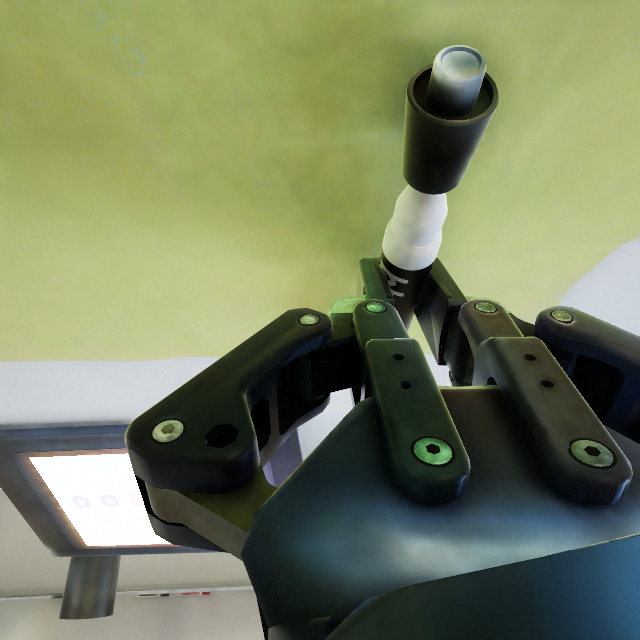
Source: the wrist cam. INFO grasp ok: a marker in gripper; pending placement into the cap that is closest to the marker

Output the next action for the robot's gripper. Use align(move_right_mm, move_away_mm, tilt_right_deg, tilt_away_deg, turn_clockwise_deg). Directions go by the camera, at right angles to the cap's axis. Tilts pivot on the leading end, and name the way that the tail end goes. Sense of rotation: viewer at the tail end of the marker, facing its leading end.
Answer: align(0.0, 0.2, 1, 4, 0)
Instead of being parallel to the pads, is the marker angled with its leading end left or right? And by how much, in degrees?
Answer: 1° left
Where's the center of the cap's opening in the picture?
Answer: (432, 170)
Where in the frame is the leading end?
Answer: (429, 181)
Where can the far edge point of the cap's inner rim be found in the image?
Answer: (437, 149)
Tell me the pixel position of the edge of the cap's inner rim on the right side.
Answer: (461, 176)
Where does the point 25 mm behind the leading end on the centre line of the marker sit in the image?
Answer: (411, 240)
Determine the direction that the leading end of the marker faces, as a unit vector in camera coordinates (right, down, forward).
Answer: [0.01, -0.47, -0.88]
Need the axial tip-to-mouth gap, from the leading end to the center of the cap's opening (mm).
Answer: 3.7
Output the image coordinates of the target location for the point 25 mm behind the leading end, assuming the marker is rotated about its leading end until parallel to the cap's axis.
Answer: (414, 236)
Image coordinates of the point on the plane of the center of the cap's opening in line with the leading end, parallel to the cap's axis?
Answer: (432, 171)
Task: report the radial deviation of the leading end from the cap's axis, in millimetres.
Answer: 0.2
